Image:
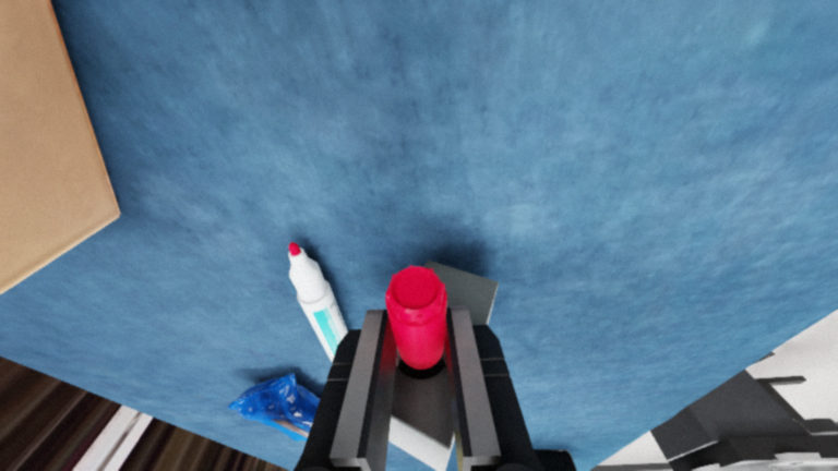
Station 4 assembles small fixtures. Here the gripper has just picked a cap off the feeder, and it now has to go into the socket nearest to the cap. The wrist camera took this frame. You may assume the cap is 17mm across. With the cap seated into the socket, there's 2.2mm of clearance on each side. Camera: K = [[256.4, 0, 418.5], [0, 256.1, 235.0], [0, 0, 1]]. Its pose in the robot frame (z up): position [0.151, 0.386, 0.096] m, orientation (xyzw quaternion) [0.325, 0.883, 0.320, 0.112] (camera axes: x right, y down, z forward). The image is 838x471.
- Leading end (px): (421, 345)
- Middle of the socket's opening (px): (421, 349)
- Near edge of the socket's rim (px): (422, 379)
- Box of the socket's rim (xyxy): [392, 324, 449, 379]
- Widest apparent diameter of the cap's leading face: 47 px
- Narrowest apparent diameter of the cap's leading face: 45 px
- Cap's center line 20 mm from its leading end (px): (419, 324)
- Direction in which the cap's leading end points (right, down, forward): [0.04, 0.65, 0.76]
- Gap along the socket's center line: 2.6 mm
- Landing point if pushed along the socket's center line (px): (421, 348)

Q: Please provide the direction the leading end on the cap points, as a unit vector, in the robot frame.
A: [0.61, 0.78, -0.17]

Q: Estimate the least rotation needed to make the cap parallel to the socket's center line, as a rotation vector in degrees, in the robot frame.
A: [8, -6, -1]

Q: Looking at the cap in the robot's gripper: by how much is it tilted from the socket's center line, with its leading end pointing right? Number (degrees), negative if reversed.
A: 1

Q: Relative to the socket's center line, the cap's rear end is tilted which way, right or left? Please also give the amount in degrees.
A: 1° left

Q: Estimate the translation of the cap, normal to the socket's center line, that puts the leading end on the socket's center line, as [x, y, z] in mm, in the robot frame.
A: [0.1, 0.0, 0.4]

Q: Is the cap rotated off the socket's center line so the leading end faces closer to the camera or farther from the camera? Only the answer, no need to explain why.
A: Farther

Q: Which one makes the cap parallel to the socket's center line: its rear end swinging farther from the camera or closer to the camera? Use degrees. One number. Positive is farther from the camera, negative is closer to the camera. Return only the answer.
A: 10
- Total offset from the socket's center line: 0.4 mm
